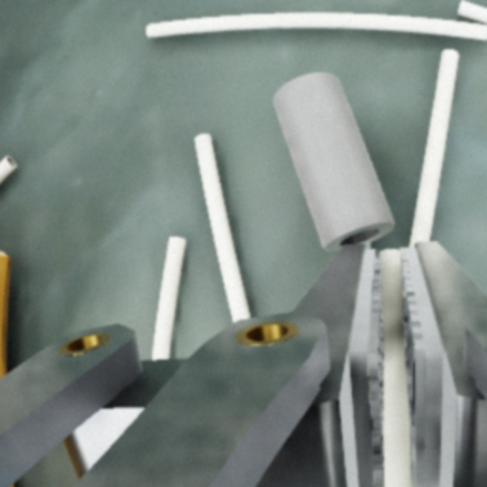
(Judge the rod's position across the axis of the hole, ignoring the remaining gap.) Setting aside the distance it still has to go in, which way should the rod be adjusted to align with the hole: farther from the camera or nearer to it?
Farther
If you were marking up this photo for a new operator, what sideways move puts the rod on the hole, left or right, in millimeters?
Left, 5.3 mm
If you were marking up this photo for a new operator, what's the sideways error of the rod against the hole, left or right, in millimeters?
Right, 5.3 mm
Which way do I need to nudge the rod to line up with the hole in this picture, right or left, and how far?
Left, 5.3 mm
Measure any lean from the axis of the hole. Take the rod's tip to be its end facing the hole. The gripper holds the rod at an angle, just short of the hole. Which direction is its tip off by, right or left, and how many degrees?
Right, 17 degrees
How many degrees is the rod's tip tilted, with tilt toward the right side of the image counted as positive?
17°
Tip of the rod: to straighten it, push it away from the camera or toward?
Toward
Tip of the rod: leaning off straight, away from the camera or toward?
Away
